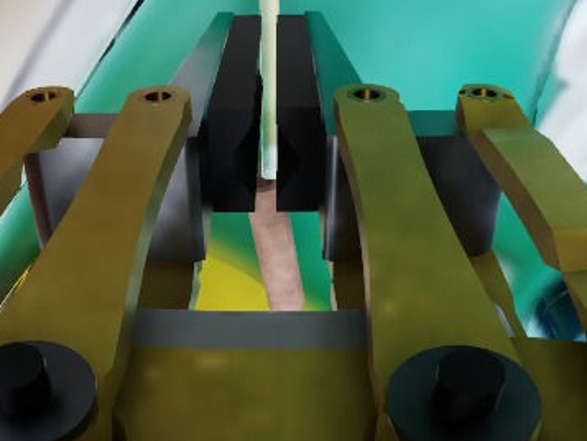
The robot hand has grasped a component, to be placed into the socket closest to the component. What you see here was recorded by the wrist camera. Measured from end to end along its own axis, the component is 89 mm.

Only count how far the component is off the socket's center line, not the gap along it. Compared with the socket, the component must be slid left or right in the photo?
Left
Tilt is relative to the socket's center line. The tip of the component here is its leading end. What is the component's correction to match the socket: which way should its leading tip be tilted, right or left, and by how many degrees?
Right, 9.4 degrees
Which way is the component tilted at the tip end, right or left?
Left
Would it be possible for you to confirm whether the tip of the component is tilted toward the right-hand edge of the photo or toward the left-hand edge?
It is tilted toward the left-hand edge.
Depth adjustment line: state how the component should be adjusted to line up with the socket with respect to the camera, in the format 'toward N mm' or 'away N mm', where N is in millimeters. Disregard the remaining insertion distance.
away 2 mm
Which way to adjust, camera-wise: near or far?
Far.
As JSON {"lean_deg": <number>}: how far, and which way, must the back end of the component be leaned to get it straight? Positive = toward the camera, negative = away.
{"lean_deg": 6.4}
